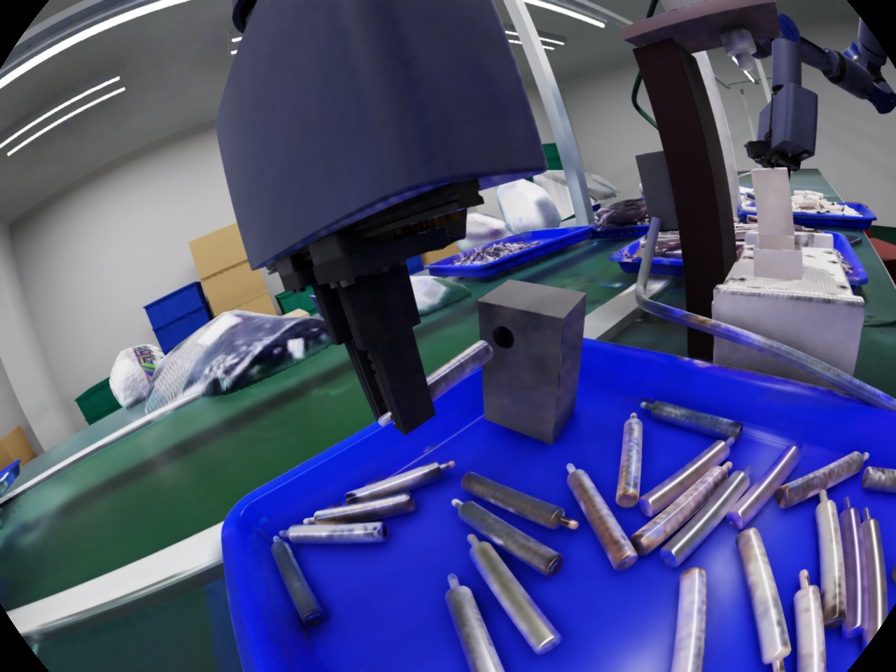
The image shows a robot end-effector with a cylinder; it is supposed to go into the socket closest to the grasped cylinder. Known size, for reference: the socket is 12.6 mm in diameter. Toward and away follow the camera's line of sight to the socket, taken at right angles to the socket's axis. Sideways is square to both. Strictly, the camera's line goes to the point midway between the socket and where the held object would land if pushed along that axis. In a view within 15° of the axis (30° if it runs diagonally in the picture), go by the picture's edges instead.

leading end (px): (485, 349)
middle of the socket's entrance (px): (503, 337)
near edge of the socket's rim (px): (510, 331)
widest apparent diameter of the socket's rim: 25 px
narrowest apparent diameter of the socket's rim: 19 px
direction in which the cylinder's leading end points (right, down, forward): [0.69, -0.43, 0.58]
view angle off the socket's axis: 41 degrees
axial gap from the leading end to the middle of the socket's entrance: 14.2 mm
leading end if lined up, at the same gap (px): (488, 350)
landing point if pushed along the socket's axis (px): (499, 337)

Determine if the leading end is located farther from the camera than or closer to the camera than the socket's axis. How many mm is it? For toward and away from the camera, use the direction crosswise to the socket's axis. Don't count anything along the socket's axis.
farther, 1.6 mm

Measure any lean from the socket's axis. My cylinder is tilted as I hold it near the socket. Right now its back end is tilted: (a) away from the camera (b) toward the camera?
a
